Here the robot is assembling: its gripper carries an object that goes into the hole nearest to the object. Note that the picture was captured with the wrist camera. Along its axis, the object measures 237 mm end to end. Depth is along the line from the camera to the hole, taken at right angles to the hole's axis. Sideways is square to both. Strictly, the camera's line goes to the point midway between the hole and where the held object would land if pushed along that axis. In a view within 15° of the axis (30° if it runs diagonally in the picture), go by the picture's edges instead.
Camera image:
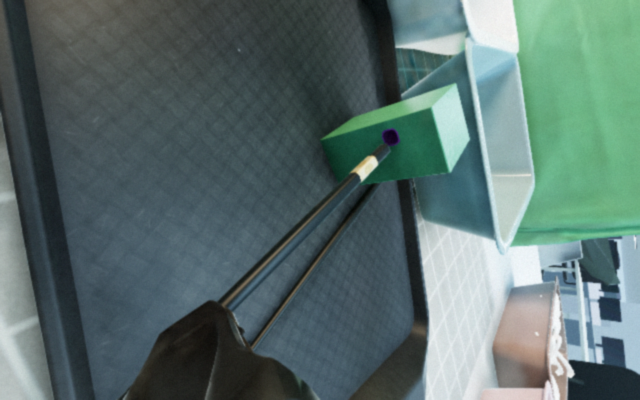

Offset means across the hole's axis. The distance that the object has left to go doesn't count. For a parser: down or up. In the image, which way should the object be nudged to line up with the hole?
up
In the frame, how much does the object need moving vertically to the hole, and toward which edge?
3 mm, toward the top edge
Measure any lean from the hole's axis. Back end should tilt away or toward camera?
toward
